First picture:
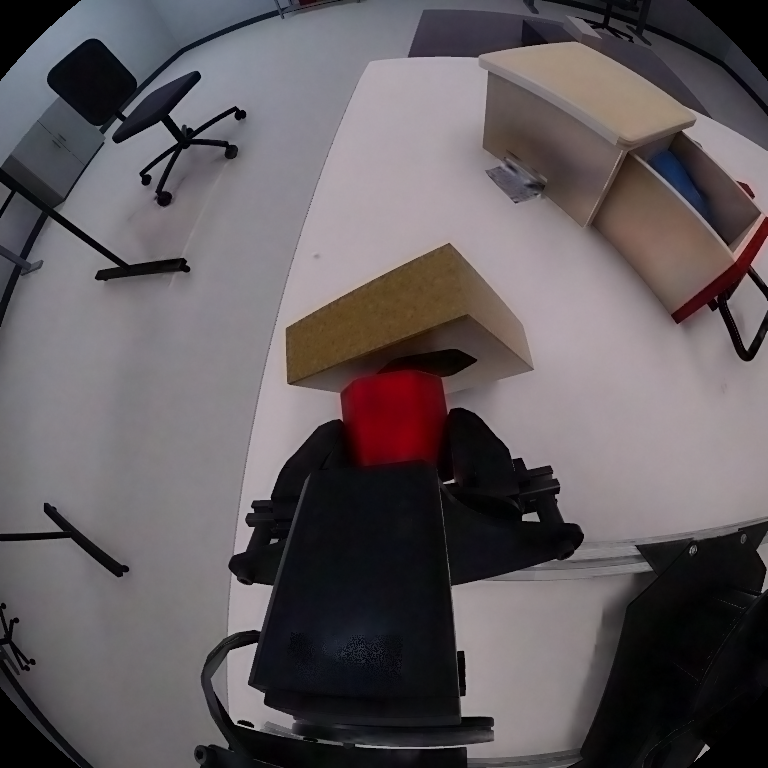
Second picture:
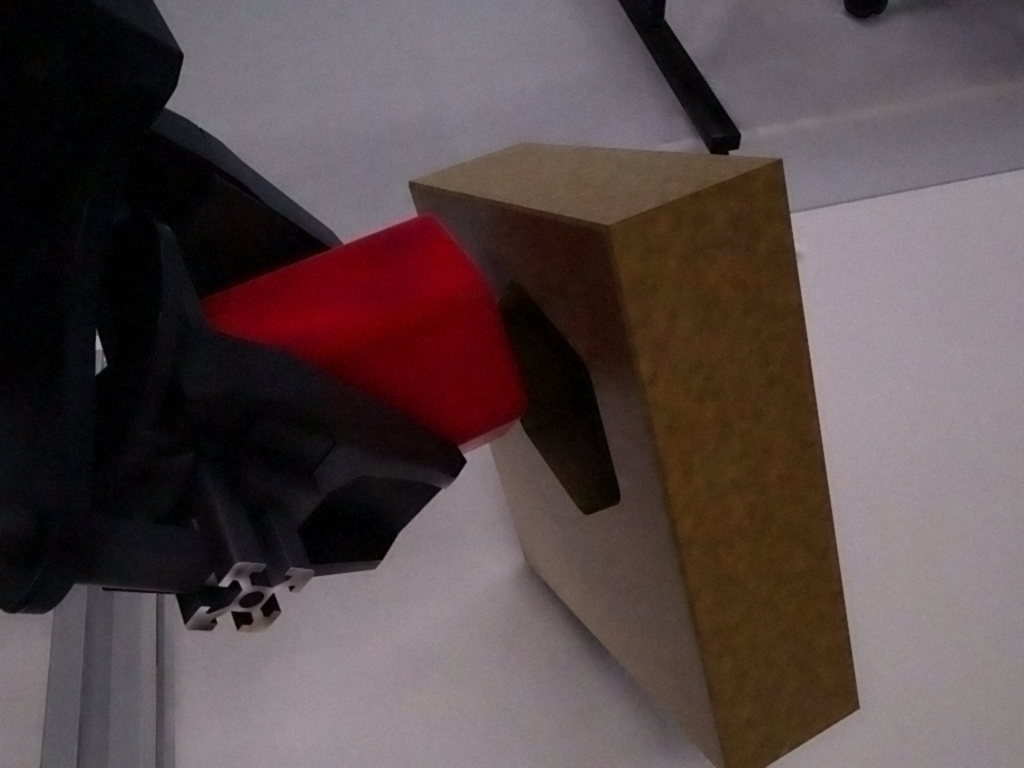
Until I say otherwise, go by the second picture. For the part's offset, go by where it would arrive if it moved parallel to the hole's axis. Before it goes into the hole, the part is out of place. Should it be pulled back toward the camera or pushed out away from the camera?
Pulled back
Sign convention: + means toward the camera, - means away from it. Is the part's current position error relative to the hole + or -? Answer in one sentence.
The error is -.
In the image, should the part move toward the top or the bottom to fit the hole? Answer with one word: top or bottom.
bottom
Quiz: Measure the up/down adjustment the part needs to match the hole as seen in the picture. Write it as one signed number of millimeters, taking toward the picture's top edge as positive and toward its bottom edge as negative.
-18.0 mm
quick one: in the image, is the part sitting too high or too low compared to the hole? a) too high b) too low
a
